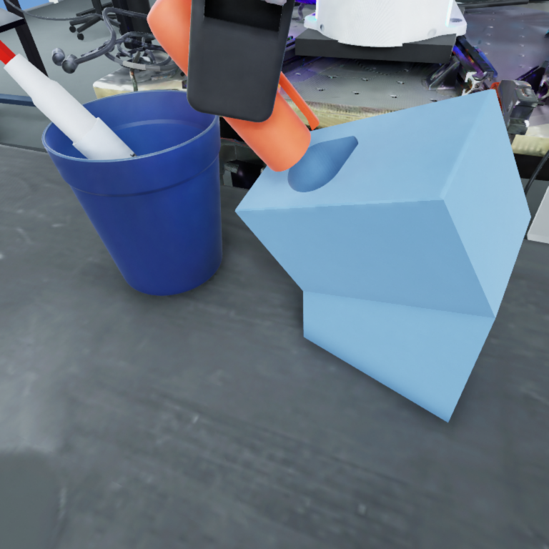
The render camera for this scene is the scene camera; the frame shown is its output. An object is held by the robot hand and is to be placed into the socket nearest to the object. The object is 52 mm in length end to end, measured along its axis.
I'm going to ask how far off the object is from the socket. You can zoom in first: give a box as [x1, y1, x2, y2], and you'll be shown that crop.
[90, 0, 410, 320]
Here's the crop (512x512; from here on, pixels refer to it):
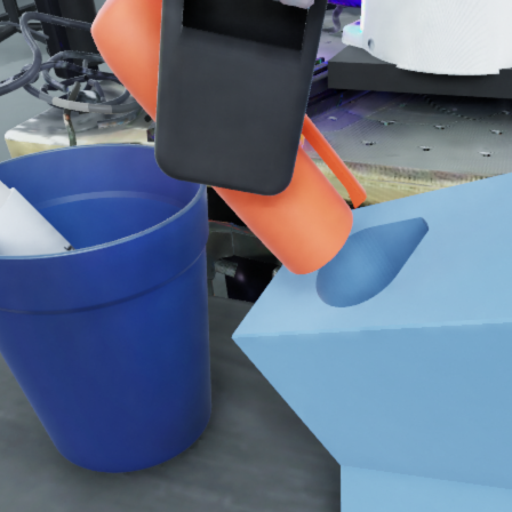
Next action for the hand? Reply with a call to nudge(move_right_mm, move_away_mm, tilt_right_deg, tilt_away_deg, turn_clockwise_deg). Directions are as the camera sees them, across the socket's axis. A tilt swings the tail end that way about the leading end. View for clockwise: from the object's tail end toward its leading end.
nudge(4.0, -1.6, 7, 0, 0)
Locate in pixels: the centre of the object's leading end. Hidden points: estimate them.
(322, 235)
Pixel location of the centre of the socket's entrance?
(364, 261)
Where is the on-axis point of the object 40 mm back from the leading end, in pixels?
(169, 60)
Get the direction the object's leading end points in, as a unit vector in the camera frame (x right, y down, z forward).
[0.64, 0.54, 0.55]
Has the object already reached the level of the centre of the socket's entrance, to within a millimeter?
No
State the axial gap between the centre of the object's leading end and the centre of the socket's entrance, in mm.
9 mm
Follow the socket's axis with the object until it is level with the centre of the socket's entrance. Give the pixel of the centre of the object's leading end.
(345, 270)
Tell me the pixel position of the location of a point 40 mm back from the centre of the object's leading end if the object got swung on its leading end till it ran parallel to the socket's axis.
(192, 39)
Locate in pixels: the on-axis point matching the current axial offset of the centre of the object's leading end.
(341, 225)
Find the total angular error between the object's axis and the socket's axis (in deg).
7 degrees
